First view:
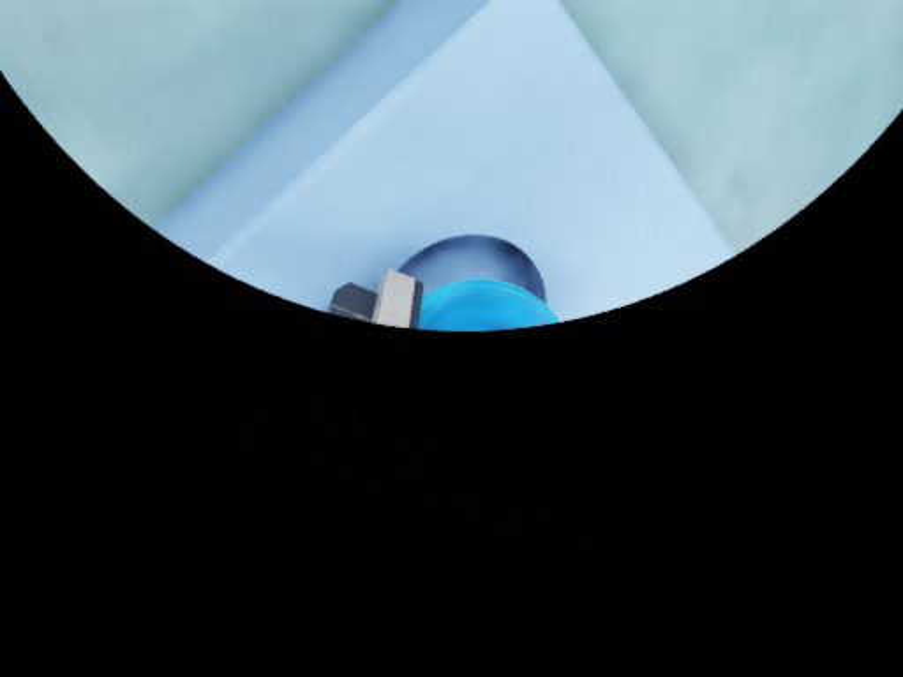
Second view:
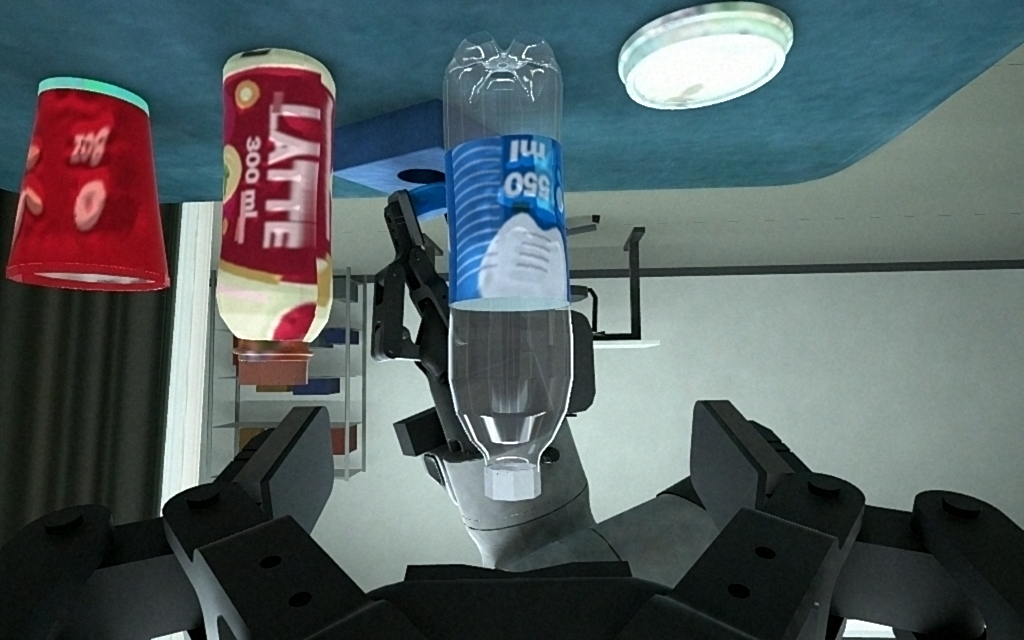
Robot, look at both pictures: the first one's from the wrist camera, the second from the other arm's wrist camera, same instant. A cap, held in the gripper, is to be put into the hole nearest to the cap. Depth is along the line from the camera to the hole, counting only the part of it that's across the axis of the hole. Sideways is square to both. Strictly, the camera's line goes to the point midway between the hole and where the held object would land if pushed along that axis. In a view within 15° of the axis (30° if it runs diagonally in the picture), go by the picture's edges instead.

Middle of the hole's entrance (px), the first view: (462, 318)
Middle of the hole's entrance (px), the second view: (422, 176)
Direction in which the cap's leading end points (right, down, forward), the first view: [0.02, -0.48, 0.88]
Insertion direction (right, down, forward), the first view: [-0.30, -0.49, 0.82]
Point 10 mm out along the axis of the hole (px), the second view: (422, 191)
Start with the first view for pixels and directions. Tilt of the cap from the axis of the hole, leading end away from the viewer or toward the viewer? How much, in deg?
Away, 10.9°
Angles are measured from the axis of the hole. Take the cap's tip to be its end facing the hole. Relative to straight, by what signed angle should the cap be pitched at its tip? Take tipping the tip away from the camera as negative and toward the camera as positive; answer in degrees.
+10.9°
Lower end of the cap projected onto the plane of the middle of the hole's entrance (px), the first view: (462, 332)
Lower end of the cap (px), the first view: (480, 360)
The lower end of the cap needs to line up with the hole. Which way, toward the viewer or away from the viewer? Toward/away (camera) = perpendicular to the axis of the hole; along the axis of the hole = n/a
Toward
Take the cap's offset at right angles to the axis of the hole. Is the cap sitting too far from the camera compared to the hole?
Yes
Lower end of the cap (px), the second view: (422, 190)
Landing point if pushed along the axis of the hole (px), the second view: (422, 175)
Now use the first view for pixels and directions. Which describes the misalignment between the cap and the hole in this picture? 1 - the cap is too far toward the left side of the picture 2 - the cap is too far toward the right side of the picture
1
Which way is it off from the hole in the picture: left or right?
Left
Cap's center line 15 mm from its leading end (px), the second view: (429, 211)
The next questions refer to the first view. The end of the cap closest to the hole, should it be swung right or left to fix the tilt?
It should be swung left.
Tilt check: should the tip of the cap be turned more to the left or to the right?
left
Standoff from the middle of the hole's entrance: 1.04 cm
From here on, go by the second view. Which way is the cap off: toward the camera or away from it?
Toward the camera, 2.9 mm.
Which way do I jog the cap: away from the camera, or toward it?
away
